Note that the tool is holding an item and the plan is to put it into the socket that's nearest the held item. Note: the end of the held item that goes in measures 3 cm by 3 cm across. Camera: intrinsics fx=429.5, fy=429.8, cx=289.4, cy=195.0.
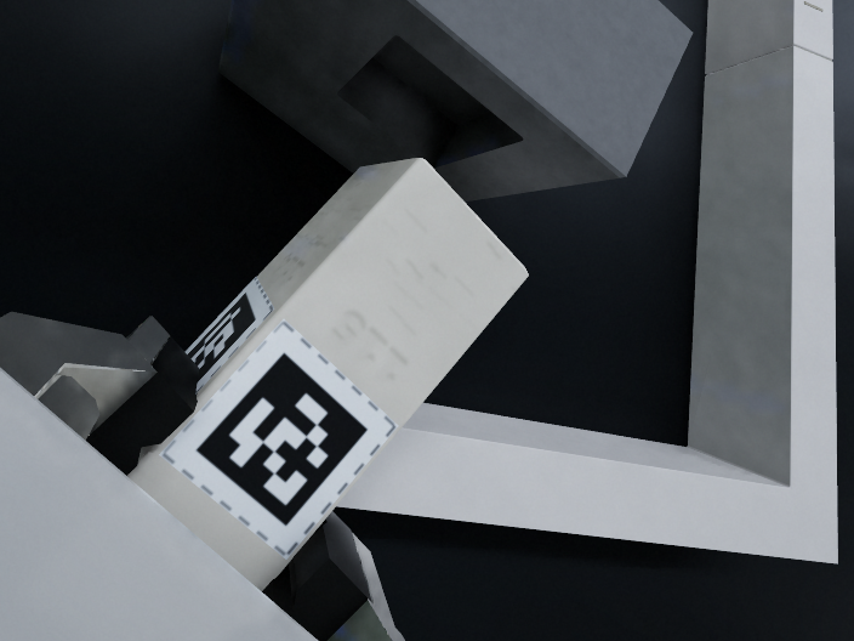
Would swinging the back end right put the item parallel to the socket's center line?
Yes
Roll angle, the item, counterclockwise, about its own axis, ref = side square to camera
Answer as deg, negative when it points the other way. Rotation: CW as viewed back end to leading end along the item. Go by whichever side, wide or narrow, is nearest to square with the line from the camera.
-24
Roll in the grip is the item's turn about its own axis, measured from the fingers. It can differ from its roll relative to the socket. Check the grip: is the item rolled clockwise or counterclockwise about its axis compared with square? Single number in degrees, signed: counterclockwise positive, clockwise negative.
-3
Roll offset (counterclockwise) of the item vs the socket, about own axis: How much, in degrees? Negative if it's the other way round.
-2
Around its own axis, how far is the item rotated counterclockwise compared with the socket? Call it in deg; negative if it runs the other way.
-2
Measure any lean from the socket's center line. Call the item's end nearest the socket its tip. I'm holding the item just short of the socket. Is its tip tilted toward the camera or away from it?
Toward the camera.
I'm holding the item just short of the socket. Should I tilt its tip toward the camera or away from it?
Away from the camera.
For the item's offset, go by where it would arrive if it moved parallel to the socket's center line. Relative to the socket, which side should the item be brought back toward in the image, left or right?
Left
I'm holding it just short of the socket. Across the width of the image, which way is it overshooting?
To the right.
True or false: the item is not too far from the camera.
False
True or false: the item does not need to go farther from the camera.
True
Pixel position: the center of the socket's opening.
[417, 113]
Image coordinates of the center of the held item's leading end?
[434, 211]
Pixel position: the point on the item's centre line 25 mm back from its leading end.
[354, 301]
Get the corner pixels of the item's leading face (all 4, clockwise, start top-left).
[360, 165], [422, 154], [533, 273], [443, 250]
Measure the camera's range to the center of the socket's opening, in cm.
9.9 cm
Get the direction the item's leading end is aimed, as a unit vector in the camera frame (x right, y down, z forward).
[0.69, -0.72, 0.12]
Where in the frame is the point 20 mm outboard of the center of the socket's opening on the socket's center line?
[370, 187]
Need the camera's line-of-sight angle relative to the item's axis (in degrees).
72 deg
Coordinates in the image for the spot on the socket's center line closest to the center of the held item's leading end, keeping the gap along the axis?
[379, 174]
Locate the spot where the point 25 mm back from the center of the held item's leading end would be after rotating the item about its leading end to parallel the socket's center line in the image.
[374, 316]
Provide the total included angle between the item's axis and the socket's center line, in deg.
11 deg
